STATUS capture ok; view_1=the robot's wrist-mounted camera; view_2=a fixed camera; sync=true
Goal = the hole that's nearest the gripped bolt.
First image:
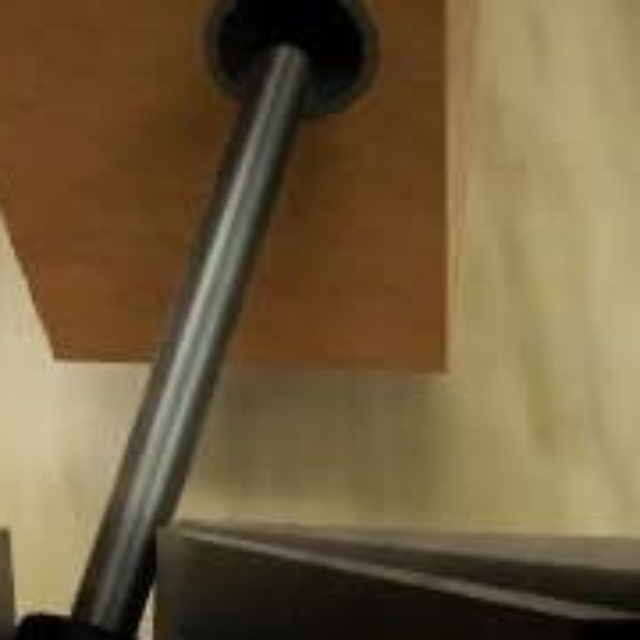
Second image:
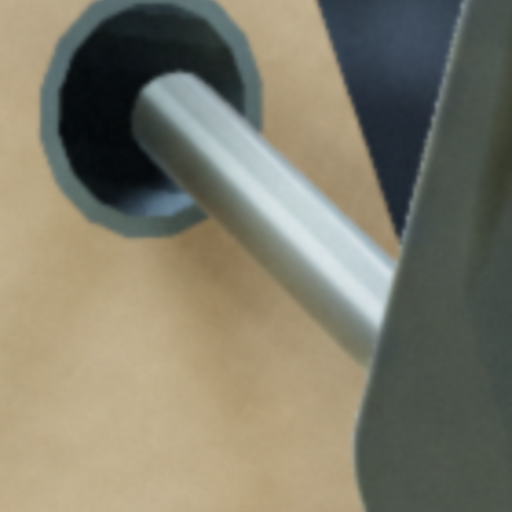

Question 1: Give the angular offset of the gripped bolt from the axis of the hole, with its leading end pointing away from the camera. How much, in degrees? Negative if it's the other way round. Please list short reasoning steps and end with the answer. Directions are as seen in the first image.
If it were straight, the gripped bolt would be seen about 38° from end-on
It's seen about 57° from end-on
Its back end leans 57 - 38 = 19° away from the camera, so its leading end points towards the camera
=> -19
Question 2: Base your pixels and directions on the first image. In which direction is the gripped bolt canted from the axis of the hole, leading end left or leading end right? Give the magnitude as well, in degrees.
Right, 4 degrees
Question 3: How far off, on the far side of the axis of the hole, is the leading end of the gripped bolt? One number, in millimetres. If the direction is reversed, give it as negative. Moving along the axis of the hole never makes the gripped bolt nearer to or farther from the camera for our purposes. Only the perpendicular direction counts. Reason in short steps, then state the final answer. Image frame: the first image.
The first image: leading end at [288, 57], hole at [290, 50]
The second image: leading end at [163, 105], hole at [152, 109]
Let g be the gap along the axis, d the offset away from the first image's camera, and s the offset to the right in the first image
s ≈ 0.0 mm
In the first image it looks 0.5 mm out along the axis: 0.61 g + 0.8 d = 0.5
In the second image it looks -0.3 mm across the axis (down is positive): 0.97 d - 0.24 s = -0.3
Solving: g = 1.2 mm, d = -0.3 mm
=> -0.3
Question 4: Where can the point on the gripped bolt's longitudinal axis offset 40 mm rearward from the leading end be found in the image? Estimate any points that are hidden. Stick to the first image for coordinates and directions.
[107, 611]
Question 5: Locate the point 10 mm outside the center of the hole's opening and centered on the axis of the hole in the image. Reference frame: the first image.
[267, 148]
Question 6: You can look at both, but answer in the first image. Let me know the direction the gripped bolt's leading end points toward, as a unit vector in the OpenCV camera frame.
[0.30, -0.93, 0.22]
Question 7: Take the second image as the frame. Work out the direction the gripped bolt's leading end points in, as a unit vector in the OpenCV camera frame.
[-0.42, -0.27, 0.87]
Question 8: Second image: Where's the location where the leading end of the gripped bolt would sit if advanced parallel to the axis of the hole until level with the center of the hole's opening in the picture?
[152, 103]
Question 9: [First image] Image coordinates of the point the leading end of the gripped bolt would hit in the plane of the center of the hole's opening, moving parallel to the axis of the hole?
[290, 47]
